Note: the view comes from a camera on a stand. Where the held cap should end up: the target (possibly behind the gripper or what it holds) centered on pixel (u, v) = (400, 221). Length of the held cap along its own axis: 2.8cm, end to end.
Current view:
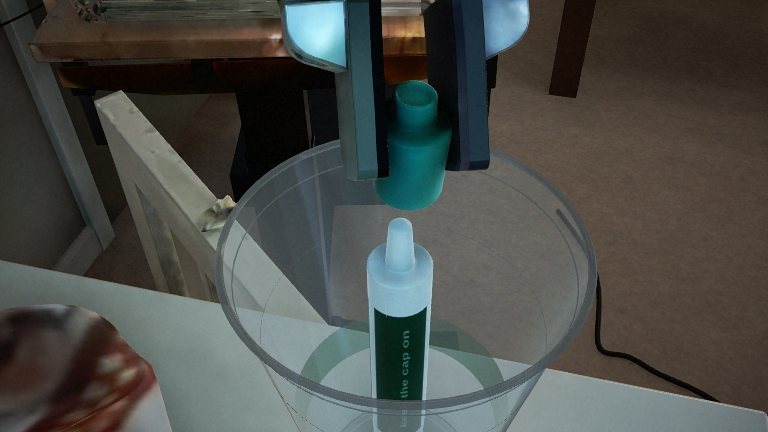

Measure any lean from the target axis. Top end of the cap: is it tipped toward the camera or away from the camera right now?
toward
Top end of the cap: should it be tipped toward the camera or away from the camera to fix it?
away
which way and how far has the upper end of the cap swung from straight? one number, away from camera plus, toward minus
-4°
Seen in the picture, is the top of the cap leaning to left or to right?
right
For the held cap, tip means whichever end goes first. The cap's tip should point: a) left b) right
b
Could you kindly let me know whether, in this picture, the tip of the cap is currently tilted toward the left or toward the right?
The tip is tilted toward the left.
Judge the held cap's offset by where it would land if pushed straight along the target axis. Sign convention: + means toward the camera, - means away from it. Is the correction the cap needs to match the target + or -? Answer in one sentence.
The correction is +.
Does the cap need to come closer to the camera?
Yes.
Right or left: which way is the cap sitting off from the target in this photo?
right
